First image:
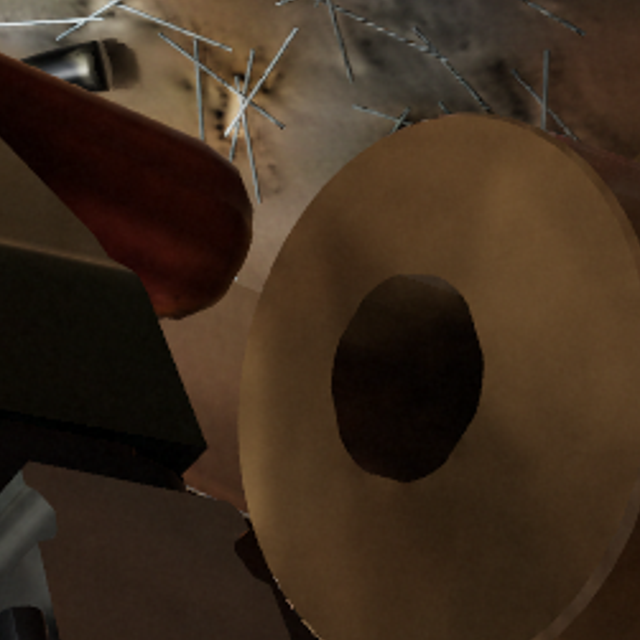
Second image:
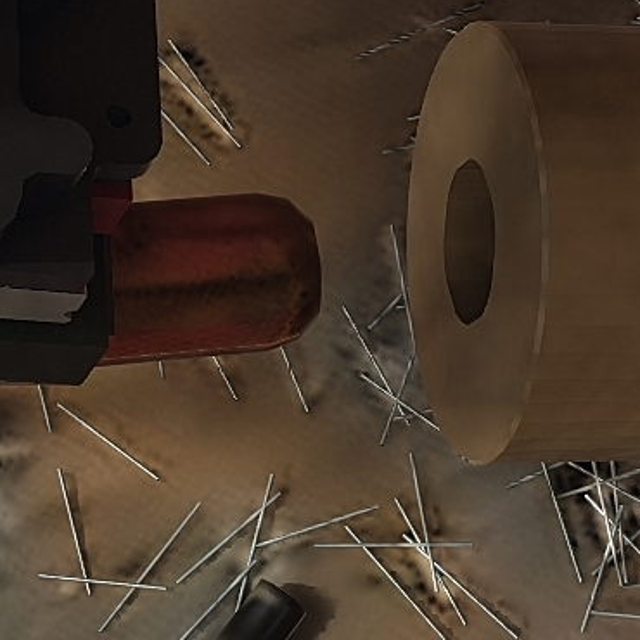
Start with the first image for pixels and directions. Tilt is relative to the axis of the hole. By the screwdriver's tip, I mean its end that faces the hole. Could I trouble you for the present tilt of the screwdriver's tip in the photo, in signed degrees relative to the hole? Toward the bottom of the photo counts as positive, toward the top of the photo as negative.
+6°
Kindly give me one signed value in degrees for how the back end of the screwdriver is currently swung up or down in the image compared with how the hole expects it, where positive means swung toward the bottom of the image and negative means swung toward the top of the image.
-6°
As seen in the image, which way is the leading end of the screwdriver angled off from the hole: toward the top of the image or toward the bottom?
bottom
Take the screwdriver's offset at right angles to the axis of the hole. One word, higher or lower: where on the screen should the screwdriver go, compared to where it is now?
lower
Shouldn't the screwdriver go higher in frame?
No
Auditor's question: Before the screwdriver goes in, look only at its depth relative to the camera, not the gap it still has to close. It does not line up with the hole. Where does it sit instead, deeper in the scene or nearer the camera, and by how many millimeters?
Deeper in the scene, 6.4 mm
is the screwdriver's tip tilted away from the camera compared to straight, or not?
no
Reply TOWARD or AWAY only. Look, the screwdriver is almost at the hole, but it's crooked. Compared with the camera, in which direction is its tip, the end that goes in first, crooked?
TOWARD
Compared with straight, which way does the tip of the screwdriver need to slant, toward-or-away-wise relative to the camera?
Away from the camera
